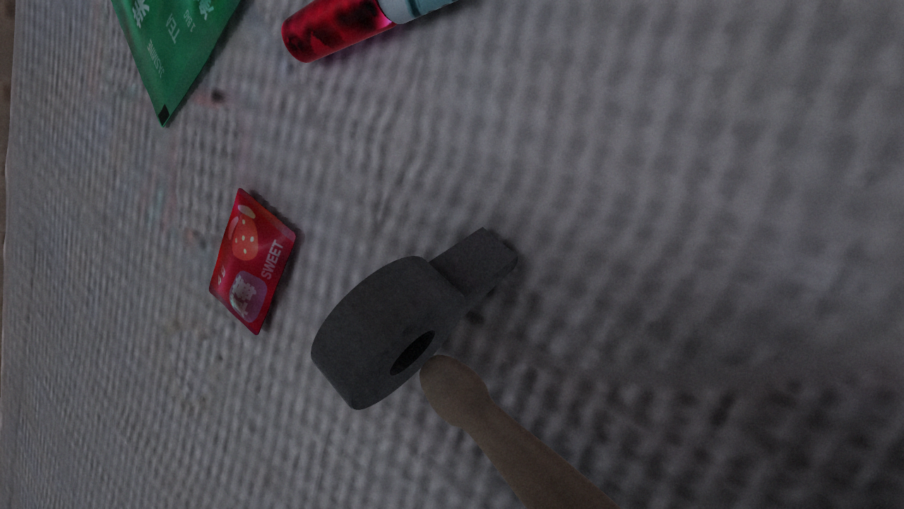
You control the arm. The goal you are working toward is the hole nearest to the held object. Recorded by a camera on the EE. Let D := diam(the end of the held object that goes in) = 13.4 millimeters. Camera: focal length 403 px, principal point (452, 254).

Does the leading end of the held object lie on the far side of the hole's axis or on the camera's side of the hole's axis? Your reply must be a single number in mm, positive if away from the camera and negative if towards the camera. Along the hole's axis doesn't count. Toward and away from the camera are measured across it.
0
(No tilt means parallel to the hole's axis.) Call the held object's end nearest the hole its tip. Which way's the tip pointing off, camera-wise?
Toward the camera.
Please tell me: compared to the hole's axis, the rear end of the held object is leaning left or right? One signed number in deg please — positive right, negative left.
1
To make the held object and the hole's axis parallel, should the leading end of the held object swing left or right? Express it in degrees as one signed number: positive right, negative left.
1
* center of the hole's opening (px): (413, 352)
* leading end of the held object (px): (426, 361)
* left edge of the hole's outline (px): (390, 375)
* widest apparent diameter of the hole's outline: 62 px
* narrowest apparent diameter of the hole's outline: 15 px
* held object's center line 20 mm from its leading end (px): (485, 421)
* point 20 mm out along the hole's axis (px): (469, 412)
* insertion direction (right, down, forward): [-0.70, -0.62, 0.34]
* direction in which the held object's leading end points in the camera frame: [-0.72, -0.64, 0.28]
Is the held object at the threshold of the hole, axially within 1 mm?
no
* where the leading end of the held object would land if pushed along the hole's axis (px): (415, 350)
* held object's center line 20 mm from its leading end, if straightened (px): (484, 422)
